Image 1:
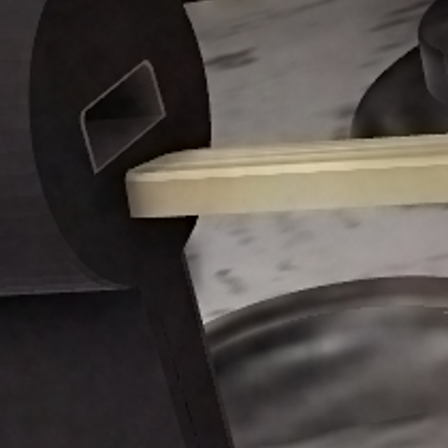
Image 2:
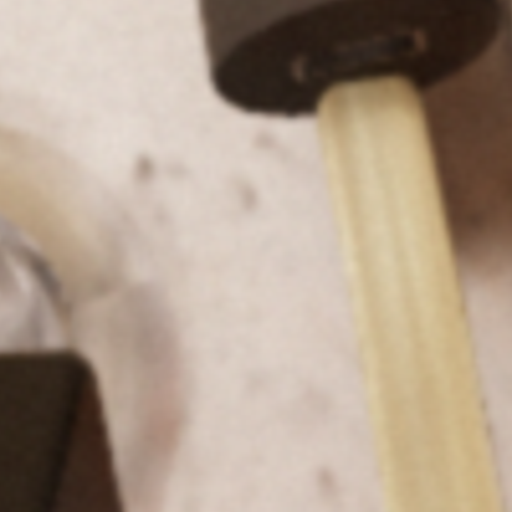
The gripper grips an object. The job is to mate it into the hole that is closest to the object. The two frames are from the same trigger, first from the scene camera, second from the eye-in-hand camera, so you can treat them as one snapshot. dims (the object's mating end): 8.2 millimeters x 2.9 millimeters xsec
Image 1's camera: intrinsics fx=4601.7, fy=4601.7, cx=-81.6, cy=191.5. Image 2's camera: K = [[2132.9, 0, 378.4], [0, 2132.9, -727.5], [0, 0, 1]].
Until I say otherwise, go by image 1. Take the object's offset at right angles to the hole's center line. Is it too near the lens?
No
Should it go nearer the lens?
Yes
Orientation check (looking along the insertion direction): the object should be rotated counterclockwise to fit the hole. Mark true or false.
True
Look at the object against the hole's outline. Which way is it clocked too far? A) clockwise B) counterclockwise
A
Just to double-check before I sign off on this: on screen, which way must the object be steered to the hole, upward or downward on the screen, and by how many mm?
Upward, 4.7 mm
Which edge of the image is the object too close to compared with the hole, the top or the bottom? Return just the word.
bottom
